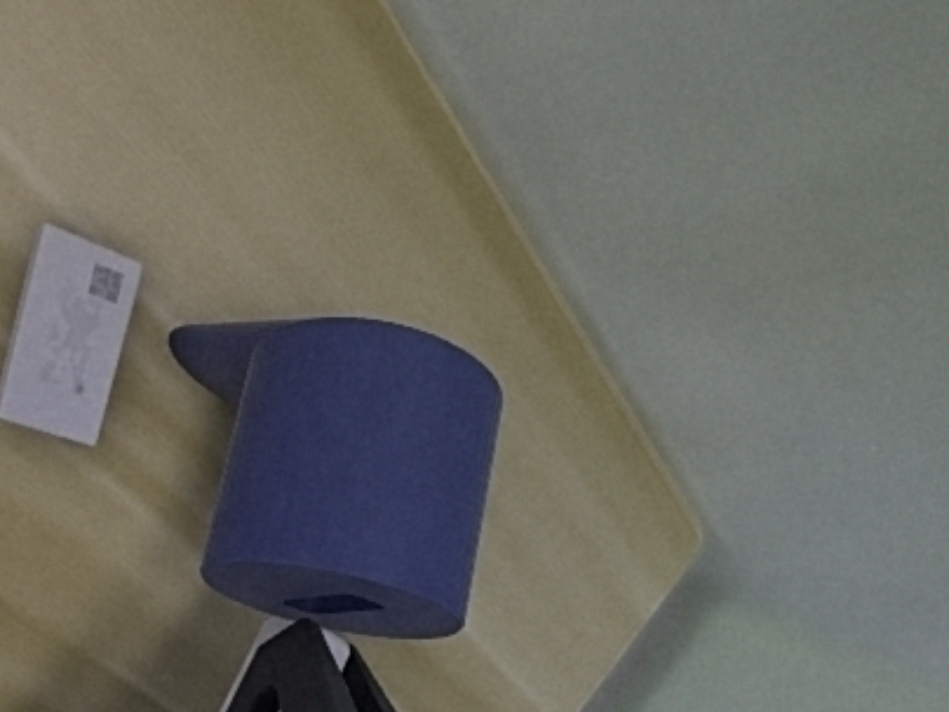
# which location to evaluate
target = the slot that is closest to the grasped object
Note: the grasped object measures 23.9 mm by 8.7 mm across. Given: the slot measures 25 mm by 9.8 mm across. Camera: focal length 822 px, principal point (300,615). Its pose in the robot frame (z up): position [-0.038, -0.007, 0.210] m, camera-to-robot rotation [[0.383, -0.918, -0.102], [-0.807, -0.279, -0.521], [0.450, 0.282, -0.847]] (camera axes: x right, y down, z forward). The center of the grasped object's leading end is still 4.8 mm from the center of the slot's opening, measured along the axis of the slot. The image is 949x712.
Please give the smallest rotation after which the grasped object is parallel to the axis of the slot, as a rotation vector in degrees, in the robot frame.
[4, 9, 10]
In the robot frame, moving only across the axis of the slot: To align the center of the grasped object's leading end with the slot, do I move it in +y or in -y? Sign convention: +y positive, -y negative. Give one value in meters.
-0.0005
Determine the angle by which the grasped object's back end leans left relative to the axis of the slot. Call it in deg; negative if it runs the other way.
14
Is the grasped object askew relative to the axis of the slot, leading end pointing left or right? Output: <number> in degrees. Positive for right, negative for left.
14
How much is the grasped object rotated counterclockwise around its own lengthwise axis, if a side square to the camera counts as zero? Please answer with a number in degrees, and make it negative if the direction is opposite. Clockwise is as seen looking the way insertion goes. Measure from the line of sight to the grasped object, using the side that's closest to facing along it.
-32
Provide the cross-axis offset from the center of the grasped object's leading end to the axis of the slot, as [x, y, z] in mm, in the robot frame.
[1.6, -0.5, 4.4]
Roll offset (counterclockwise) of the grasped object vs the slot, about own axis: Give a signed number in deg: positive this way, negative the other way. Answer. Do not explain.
-1
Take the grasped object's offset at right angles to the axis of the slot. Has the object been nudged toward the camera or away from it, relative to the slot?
Away from it
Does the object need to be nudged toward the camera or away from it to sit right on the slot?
Toward it
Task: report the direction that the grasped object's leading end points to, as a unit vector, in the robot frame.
[0.97, -0.18, -0.18]
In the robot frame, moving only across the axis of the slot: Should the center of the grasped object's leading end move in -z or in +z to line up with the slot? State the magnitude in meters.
0.0044 m +z
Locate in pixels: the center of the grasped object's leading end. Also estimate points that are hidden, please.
(309,628)
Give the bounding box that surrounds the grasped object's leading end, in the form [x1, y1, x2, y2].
[265, 613, 357, 645]
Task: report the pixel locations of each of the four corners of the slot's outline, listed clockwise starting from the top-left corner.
(275,601), (349,592), (390,608), (313,614)
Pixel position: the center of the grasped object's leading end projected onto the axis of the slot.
(325,628)
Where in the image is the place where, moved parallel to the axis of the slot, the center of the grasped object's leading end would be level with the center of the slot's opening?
(314,605)
